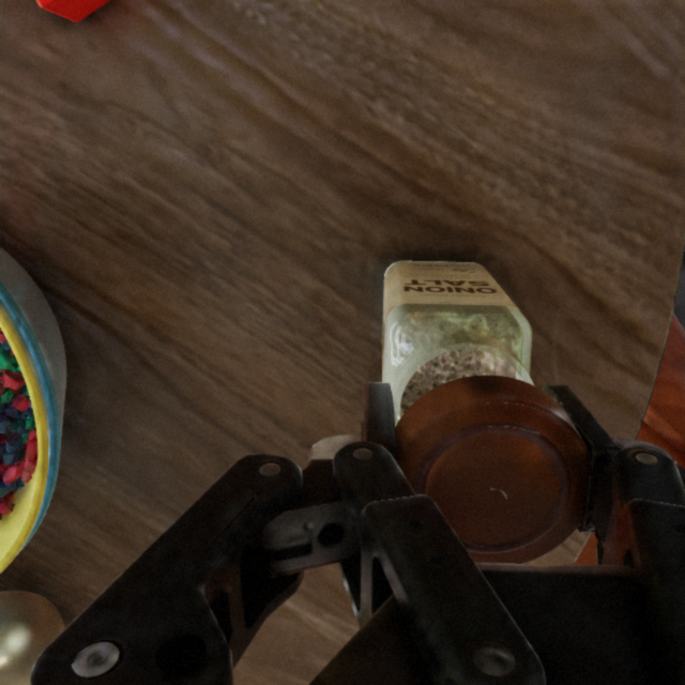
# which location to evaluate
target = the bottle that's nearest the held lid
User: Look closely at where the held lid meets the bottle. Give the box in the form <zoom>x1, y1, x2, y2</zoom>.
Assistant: <zoom>250, 280, 600, 630</zoom>
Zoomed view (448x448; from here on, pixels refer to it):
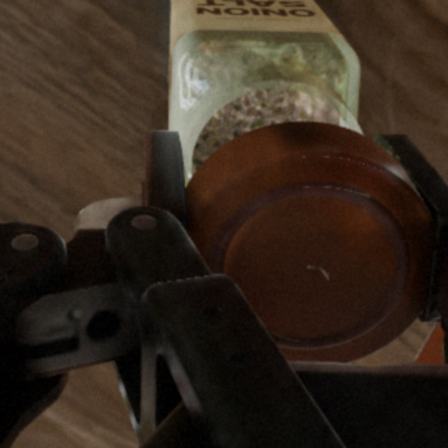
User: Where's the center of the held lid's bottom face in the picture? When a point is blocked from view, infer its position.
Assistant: (296,230)
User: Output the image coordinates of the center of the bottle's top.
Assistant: (274,167)
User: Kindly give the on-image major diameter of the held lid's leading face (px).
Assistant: 245
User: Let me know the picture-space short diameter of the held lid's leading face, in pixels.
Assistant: 206
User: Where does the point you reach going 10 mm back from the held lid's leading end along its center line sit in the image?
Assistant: (306,262)
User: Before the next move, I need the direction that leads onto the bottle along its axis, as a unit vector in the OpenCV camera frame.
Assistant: [0.06, -0.31, 0.95]
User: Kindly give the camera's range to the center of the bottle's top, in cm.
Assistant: 16.8 cm
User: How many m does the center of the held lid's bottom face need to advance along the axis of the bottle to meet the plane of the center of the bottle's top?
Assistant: 0.0206 m
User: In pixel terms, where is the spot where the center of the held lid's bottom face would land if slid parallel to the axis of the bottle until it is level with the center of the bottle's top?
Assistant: (281,181)
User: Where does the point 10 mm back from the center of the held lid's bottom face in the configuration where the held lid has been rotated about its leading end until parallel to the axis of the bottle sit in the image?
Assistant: (305,258)
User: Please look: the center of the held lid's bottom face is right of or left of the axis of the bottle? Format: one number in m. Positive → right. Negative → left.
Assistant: 0.0004
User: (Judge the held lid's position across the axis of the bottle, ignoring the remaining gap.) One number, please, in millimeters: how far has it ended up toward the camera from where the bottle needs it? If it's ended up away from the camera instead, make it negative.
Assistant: -3.7 mm
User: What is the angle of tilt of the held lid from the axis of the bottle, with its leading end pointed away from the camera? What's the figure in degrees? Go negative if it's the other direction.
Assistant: -4
